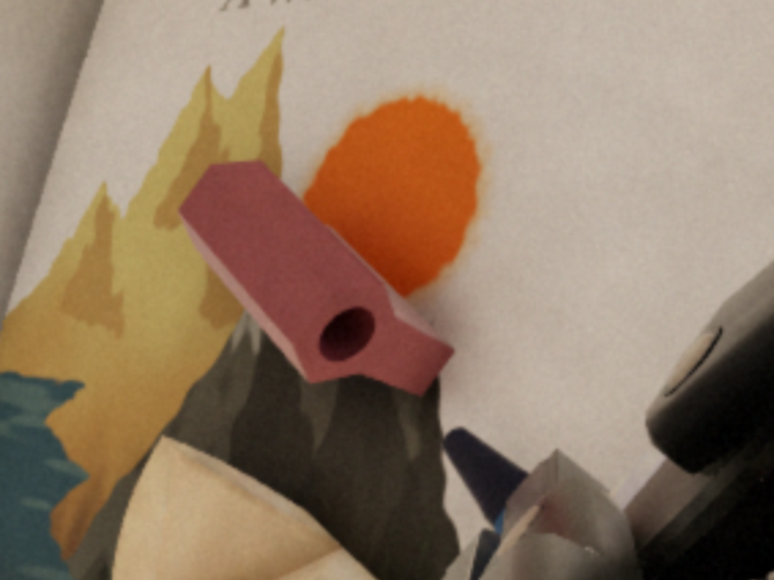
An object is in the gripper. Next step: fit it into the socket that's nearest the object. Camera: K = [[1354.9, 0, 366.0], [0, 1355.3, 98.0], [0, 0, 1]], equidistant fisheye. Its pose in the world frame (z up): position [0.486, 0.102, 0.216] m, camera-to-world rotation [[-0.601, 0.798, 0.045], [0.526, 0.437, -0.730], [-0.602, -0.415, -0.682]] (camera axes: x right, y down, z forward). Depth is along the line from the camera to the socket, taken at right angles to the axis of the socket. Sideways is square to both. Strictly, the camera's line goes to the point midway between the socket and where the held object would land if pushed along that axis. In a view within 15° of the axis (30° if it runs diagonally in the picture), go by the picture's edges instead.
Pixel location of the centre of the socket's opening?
(347, 334)

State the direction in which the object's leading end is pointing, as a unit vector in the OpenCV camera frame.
[-0.56, -0.49, 0.67]

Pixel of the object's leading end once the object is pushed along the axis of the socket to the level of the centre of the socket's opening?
(324, 301)

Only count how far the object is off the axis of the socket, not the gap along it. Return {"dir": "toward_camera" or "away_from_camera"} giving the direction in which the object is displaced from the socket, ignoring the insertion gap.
{"dir": "toward_camera"}

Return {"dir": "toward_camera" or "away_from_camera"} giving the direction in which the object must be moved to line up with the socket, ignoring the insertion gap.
{"dir": "away_from_camera"}

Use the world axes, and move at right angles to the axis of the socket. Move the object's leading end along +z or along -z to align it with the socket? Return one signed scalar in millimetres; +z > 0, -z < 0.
-7.4

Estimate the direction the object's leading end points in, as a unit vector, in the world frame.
[-0.03, -1.00, 0.08]

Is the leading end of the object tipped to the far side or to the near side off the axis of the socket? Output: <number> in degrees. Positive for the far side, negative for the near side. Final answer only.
-5

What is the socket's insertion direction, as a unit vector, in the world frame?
[0.00, -1.00, 0.00]

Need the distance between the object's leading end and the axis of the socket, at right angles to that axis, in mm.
7.9
